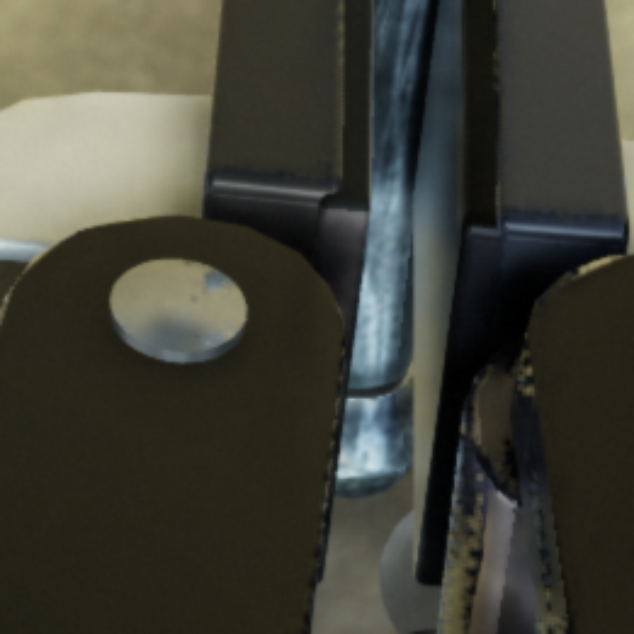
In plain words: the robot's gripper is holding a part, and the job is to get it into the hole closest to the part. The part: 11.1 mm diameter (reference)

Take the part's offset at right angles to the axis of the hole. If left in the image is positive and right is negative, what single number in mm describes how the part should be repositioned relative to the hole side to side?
-10.2 mm
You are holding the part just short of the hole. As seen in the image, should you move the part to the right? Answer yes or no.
Yes
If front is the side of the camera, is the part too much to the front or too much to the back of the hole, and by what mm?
Too much to the back, 4.3 mm.
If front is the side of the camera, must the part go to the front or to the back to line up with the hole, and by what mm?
To the front, 4.3 mm.
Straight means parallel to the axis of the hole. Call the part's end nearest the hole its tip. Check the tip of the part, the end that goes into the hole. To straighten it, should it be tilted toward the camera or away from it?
Away from it
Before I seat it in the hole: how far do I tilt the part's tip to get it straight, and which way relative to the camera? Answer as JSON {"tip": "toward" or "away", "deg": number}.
{"tip": "away", "deg": 17.7}
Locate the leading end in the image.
[339, 456]
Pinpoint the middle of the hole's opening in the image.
[481, 582]
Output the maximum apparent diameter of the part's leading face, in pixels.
159
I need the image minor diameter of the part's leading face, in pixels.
104
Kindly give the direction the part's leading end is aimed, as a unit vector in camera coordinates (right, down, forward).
[-0.10, 0.90, 0.43]
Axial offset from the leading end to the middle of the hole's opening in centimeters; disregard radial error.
0.31 cm
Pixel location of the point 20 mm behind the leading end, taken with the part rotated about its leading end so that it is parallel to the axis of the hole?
[373, 259]
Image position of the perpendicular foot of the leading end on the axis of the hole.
[488, 557]
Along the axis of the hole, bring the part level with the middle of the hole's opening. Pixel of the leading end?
[334, 483]
